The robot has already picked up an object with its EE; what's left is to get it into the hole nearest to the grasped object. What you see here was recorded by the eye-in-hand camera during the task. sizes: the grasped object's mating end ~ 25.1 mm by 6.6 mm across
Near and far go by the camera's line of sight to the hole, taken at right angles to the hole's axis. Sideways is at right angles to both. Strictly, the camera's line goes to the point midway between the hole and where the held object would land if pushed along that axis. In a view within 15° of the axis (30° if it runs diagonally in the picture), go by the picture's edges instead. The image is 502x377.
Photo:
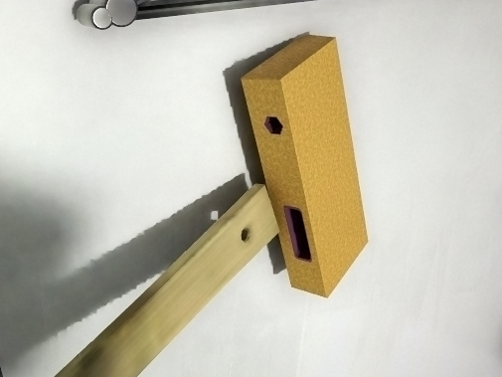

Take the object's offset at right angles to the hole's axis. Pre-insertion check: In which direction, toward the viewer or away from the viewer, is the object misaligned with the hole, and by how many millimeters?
Toward the viewer, 2.3 mm
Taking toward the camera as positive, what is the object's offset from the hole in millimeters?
2.3 mm
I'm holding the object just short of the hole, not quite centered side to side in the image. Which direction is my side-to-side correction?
Rightward.
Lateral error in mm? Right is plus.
-17.1 mm
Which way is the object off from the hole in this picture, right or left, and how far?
Left, 17.1 mm
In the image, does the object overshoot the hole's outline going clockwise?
No.
